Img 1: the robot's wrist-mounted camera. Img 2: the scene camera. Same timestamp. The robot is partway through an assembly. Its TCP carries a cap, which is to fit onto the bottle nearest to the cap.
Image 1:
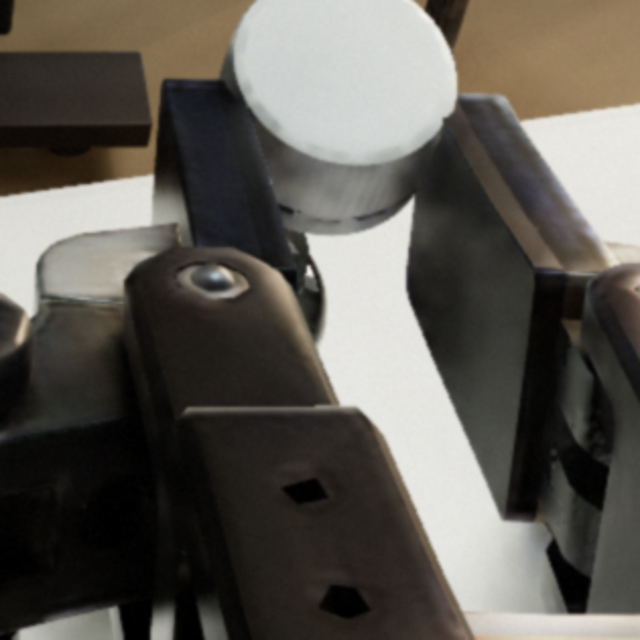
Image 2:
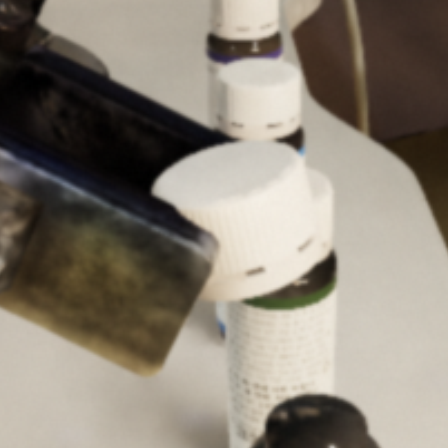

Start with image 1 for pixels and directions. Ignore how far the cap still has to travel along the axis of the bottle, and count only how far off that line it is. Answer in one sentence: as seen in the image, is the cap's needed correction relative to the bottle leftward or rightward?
Its needed correction is leftward.
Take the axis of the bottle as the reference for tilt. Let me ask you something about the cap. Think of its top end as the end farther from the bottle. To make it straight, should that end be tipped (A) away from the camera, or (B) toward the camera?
A
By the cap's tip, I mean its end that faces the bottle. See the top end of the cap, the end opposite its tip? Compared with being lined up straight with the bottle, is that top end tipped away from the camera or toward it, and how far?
Toward the camera, 12 degrees.
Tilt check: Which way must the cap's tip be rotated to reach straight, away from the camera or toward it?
The tip must be rotated 12° toward the camera.
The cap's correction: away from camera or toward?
Away from the camera.
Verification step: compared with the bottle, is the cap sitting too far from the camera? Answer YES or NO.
NO
